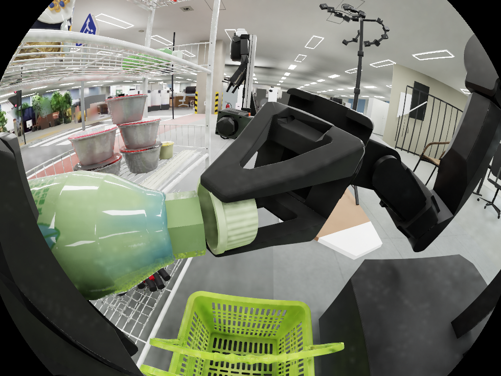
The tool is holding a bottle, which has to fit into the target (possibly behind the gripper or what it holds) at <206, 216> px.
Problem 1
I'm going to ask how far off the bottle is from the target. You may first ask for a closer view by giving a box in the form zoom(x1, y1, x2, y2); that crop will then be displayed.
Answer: zoom(10, 76, 310, 376)
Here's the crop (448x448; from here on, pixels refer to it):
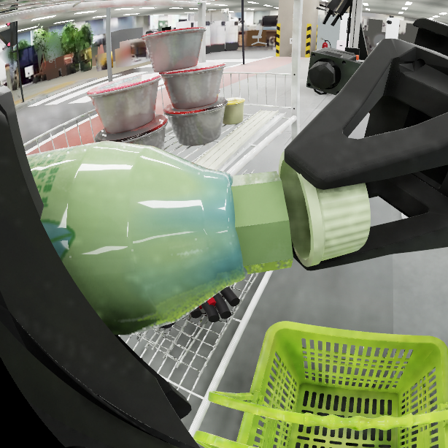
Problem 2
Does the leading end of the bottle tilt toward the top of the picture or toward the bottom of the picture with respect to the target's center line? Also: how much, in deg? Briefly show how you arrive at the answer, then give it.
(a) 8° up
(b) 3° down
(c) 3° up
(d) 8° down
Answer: Leading end at (283, 219)
50 mm back along its center line: (116, 238)
If it were straight, that would be at (112, 249)
The difference has a component of 10.9 px toward the top of the picture
At about 3.72 px/mm, that's 10.9 / 3.72 = 2.9 mm
Its back end leans asin(2.9 / 50) = 3° that way, so its leading end points toward the bottom of the picture
Answer: b
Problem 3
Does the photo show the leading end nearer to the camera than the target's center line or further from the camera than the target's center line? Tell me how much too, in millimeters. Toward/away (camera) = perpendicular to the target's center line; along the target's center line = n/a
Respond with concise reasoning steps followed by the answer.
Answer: Leading end at (283, 219), target at (293, 209)
Gap along the axis ≈ 3.2 mm
Pushed straight in, it lands at (294, 217)
Its miss has a component of 1.0 px further from the camera
Scale that way ≈ 0.78 px/mm
Offset = 1.0 / 0.78 = 1.3 mm
Answer: 1.3 mm further
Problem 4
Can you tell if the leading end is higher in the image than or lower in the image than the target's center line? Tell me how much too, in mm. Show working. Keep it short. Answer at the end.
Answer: Leading end at (283, 219), target at (293, 209)
Gap along the axis ≈ 3.2 mm
Pushed straight in, it lands at (294, 217)
Its miss has a component of 7.7 px toward the bottom of the picture
Scale that way ≈ 3.63 px/mm
Offset = 7.7 / 3.63 = 2.1 mm
Answer: 2.1 mm lower
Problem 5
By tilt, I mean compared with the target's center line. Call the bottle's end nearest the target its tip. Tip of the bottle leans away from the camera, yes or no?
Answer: No
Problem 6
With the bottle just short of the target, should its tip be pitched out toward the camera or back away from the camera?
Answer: Back away from the camera
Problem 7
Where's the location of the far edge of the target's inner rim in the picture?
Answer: (284, 211)
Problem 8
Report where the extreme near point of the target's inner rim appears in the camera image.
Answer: (306, 205)
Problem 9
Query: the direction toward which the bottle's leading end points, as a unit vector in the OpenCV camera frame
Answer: [0.92, -0.10, 0.38]
